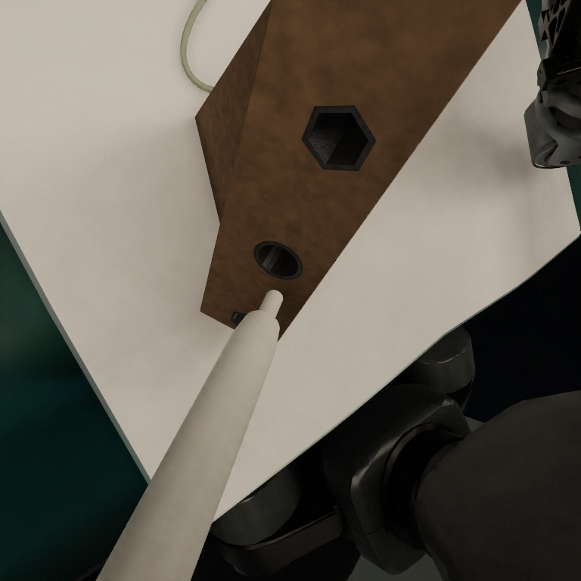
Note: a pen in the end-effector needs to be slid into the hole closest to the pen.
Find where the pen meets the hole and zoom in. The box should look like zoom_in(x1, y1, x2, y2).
zoom_in(150, 190, 410, 450)
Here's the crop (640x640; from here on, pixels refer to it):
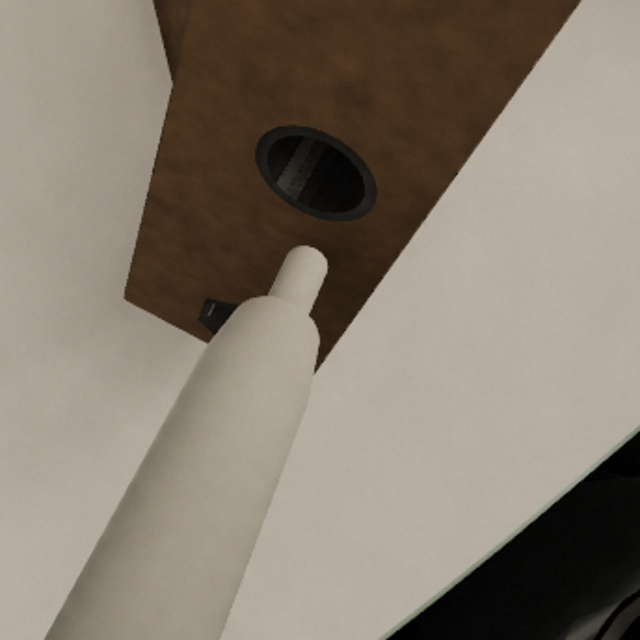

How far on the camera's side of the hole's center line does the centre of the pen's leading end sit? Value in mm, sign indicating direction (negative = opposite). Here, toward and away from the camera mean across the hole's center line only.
4.5

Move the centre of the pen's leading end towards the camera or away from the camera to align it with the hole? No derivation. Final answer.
away

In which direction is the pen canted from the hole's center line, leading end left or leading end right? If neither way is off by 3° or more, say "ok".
ok

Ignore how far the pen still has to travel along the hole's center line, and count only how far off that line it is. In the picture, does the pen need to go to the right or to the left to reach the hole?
It needs to go to the left.

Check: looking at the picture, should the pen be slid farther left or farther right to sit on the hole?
Farther left

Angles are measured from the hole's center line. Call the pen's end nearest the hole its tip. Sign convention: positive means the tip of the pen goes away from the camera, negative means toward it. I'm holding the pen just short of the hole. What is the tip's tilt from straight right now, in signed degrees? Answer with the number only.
21

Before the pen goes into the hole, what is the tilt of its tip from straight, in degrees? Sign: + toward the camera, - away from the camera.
-21°
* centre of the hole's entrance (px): x=315, y=175
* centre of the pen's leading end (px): x=307, y=264
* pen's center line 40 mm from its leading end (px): x=190, y=515
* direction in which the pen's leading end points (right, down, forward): [0.22, -0.53, 0.82]
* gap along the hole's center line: 16.0 mm
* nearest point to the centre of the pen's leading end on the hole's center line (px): x=265, y=263
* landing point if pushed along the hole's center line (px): x=355, y=173
